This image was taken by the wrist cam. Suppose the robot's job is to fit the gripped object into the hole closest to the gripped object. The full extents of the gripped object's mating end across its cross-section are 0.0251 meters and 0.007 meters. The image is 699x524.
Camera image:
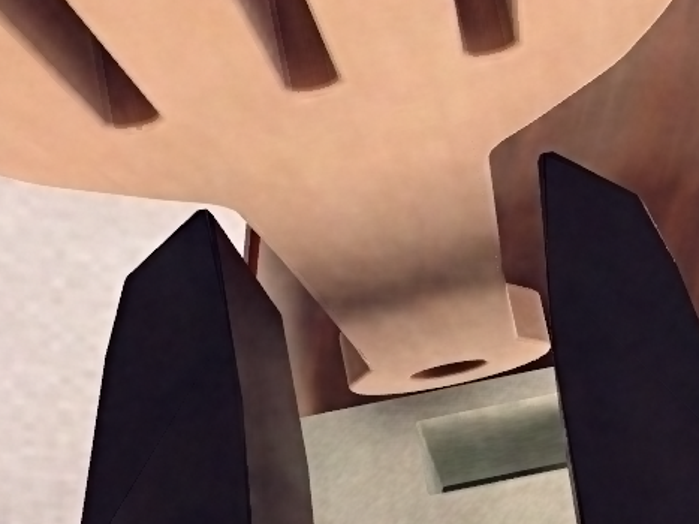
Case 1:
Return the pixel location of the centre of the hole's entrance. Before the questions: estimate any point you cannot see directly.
(526, 437)

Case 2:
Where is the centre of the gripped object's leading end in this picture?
(452, 358)

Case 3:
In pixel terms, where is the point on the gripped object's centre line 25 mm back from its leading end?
(437, 324)

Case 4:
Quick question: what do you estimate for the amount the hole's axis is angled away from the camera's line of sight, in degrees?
15

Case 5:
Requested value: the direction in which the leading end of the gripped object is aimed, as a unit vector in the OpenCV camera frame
[0.03, 0.20, 0.98]

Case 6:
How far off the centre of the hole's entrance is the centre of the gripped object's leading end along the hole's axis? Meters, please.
Unclear from nearly end-on: probably 0.0000 to 0.0200 m. A look from the side would settle it.

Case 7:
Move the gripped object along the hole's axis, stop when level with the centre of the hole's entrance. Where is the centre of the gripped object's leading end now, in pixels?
(455, 370)

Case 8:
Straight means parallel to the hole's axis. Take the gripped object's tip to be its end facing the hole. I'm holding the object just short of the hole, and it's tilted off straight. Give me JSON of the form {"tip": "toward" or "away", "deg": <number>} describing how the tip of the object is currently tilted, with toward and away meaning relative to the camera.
{"tip": "away", "deg": 9}

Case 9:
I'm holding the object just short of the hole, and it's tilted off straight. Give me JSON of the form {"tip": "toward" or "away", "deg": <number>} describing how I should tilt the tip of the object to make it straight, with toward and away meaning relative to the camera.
{"tip": "toward", "deg": 9}

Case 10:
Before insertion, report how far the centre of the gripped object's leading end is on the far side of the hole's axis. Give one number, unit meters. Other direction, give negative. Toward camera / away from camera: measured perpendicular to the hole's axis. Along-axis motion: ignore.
0.0110

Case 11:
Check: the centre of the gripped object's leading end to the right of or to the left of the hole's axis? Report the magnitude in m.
0.0073 m left

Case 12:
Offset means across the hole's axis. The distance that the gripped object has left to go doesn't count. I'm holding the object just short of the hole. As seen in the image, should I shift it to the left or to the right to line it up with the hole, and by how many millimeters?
To the right, 7.3 mm

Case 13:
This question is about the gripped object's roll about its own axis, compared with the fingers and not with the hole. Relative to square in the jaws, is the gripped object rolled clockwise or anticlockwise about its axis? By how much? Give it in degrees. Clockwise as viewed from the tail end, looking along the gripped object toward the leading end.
4° anticlockwise

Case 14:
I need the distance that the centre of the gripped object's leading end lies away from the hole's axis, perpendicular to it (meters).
0.0132
